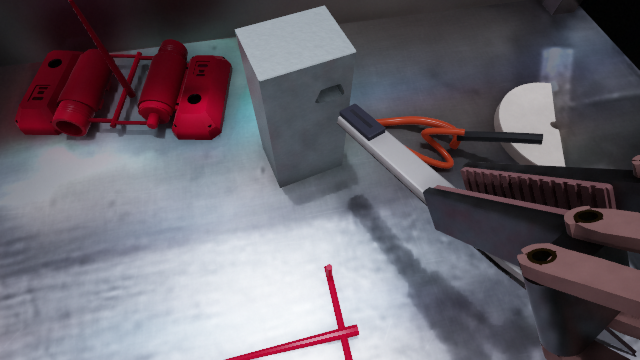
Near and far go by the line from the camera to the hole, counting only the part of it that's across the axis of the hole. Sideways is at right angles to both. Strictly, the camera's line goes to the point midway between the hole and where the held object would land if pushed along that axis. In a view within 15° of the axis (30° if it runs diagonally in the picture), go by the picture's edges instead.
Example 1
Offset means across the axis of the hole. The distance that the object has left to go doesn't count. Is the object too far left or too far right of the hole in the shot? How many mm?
Right, 2.7 mm
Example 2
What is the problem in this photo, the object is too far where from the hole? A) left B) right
B
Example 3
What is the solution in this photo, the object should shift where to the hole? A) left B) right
A
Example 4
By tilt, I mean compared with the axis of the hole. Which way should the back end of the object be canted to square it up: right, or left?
It should be canted left.
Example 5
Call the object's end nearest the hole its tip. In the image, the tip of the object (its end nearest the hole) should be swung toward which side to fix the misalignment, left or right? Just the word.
right
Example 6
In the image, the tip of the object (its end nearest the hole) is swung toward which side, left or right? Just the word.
left
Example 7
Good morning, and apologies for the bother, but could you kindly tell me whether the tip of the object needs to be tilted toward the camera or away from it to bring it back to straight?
Toward
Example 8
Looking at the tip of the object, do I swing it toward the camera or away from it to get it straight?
Toward
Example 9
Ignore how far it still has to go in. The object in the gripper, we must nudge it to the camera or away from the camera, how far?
To the camera, 5.4 mm.
